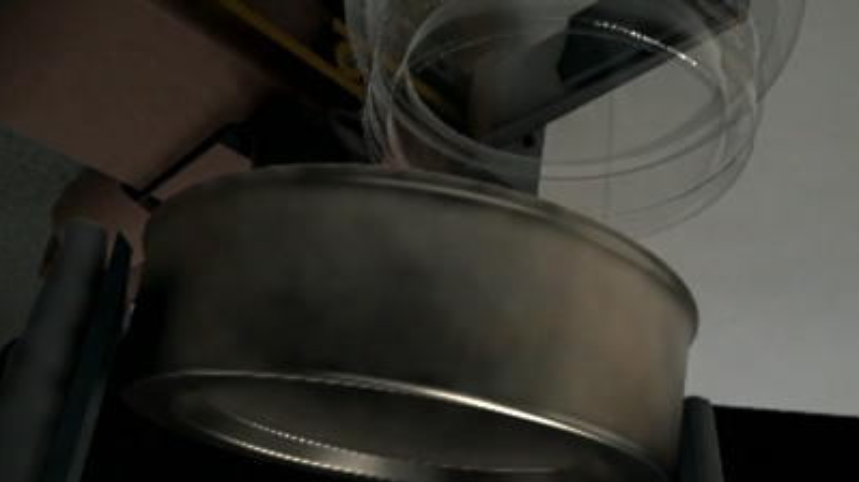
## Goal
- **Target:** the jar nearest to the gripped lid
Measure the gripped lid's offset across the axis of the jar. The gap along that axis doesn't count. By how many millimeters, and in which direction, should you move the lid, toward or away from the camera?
9 mm away from the camera
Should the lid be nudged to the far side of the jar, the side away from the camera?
Yes
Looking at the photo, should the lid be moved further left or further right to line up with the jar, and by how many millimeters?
Further right, 16 mm
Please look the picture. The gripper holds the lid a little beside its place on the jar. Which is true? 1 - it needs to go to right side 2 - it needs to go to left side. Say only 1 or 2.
1
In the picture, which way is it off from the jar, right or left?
left
